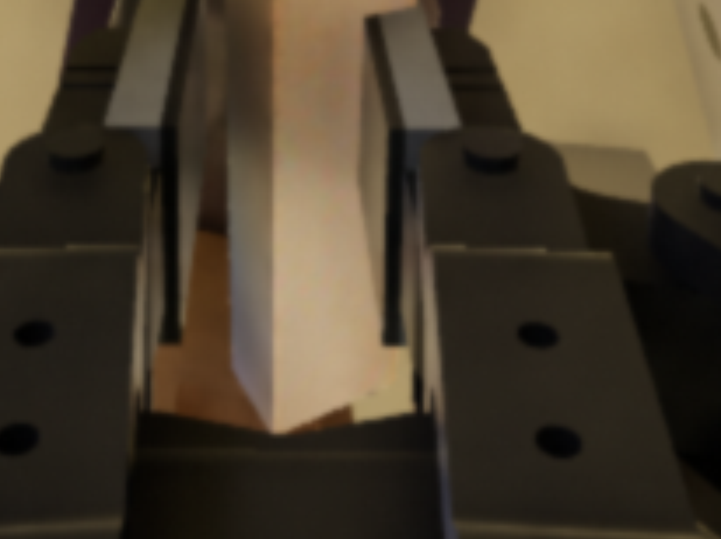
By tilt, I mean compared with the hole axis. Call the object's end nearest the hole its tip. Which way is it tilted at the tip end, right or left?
right
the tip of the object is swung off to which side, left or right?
right
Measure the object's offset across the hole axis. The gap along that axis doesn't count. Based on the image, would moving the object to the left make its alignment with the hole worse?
No
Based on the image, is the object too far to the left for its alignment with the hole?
No
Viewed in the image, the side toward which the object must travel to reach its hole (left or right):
Left
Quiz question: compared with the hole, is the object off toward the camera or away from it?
Away from it
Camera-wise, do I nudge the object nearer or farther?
nearer
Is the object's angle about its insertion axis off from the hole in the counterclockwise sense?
Yes.
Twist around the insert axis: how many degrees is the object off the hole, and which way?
27°, counterclockwise
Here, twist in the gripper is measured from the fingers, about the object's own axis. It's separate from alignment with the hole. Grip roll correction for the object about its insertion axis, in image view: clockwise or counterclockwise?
clockwise
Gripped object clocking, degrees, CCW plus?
+27°
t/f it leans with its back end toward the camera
true
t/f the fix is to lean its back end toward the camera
false
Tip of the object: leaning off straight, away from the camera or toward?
Away
